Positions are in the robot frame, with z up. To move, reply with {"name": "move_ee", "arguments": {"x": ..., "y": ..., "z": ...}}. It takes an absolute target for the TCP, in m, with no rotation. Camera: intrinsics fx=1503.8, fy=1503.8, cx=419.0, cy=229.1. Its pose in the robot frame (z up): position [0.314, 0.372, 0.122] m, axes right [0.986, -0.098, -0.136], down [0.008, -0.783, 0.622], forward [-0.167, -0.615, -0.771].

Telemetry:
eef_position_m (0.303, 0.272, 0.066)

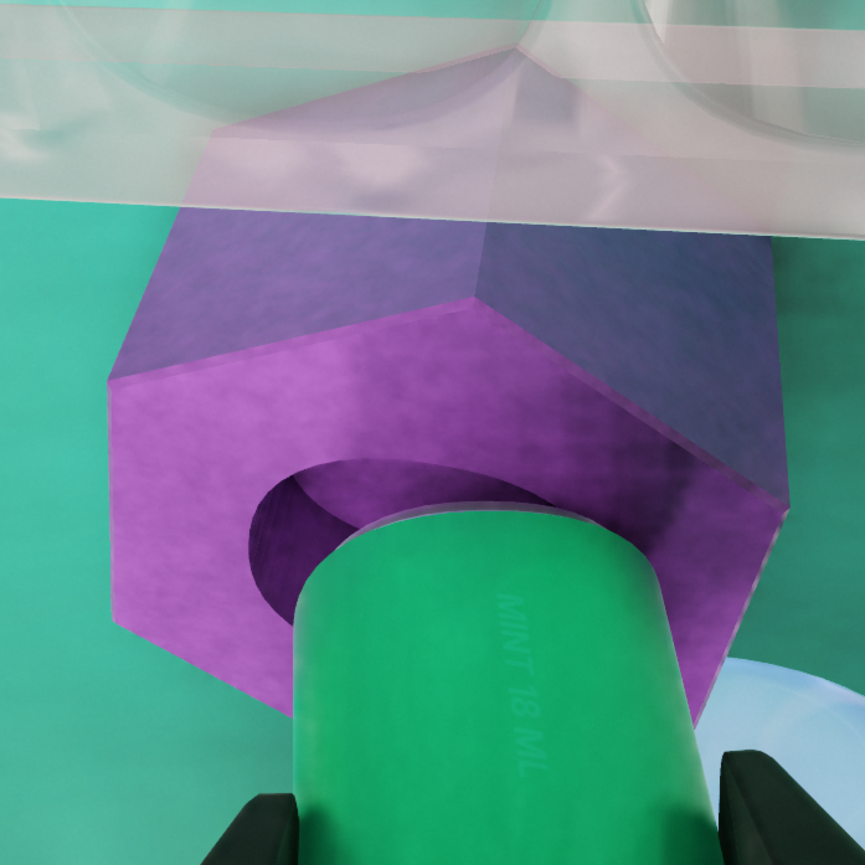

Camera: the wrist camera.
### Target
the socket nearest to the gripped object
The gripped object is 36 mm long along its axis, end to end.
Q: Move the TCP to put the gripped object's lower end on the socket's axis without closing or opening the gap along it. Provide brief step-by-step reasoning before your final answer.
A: Now at (0.303, 0.272, 0.066)
Move by (-0.005, -0.004, 0.000)
x: 0.303 - 0.005 = 0.298
y: 0.272 - 0.004 = 0.268
z: 0.066 + 0.000 = 0.066
Answer: {"name": "move_ee", "arguments": {"x": 0.298, "y": 0.268, "z": 0.066}}
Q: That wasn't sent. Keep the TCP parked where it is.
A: {"name": "move_ee", "arguments": {"x": 0.303, "y": 0.272, "z": 0.066}}
